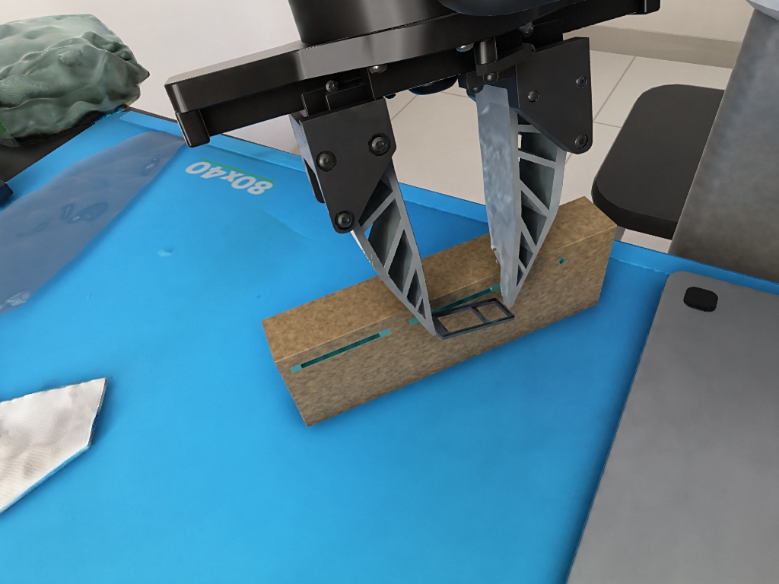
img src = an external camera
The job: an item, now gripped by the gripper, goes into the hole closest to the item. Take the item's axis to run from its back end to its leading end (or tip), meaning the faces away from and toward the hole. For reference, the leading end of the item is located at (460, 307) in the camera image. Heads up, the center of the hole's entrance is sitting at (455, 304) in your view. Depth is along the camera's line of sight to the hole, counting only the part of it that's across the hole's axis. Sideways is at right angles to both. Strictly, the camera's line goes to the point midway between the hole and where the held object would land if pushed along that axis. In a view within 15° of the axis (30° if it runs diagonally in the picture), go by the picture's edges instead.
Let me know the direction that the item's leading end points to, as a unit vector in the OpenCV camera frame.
[-0.35, -0.54, 0.77]
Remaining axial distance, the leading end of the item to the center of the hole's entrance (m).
0.0044 m
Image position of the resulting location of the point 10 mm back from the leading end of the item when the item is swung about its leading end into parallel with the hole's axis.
(472, 325)
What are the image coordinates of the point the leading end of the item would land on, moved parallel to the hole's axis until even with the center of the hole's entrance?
(455, 299)
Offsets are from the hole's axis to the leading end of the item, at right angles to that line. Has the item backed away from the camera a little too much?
No
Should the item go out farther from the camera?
Yes
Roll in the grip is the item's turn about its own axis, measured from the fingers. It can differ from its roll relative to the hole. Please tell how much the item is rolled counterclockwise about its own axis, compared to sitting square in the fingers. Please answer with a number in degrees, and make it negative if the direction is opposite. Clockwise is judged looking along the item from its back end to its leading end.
-9
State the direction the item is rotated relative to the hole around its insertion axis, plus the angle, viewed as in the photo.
clockwise, 11°
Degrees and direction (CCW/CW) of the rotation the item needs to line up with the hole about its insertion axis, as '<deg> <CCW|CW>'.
11 CCW
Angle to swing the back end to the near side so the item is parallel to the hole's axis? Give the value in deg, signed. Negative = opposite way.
-9
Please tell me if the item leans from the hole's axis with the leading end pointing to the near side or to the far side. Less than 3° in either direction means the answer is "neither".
Far side
